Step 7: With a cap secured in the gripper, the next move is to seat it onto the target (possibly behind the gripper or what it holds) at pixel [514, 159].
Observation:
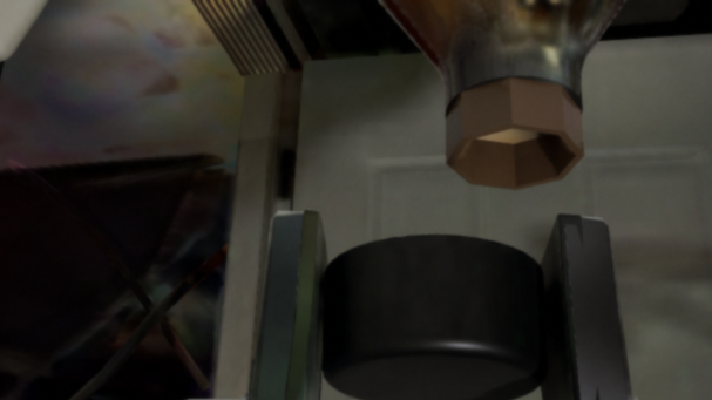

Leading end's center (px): (432, 277)
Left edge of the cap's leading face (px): (325, 280)
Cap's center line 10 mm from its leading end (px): (433, 345)
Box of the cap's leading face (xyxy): [324, 232, 542, 314]
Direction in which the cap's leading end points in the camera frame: [0.03, -0.90, 0.44]
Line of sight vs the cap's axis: 68°
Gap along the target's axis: 35.2 mm
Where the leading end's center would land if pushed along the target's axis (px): (431, 72)

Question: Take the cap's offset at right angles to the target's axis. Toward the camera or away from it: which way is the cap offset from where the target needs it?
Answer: Toward

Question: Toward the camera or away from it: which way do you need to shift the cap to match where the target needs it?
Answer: Away
